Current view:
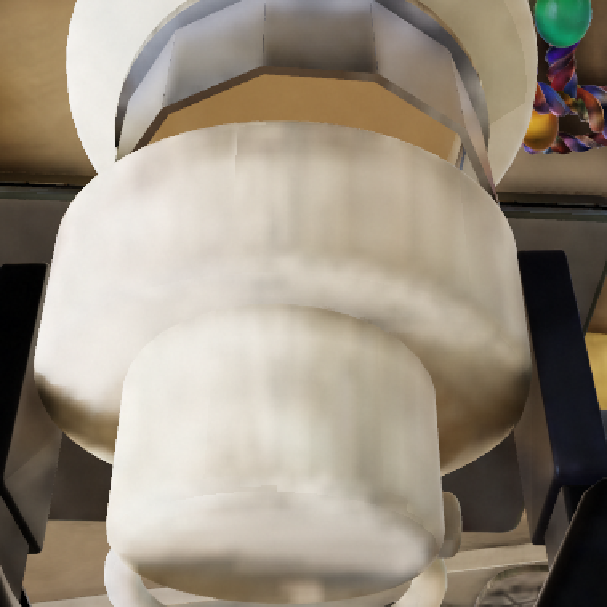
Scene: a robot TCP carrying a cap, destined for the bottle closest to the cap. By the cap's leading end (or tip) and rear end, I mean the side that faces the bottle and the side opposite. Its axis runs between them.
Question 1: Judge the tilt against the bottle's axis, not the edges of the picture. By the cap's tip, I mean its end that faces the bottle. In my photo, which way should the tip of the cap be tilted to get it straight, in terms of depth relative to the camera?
Away from the camera
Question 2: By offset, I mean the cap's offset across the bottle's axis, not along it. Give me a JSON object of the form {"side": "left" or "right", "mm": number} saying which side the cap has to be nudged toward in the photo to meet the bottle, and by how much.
{"side": "right", "mm": 2.5}
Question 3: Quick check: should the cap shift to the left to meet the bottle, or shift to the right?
It should shift to the right.
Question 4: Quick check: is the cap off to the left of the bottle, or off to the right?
It's off to the left.
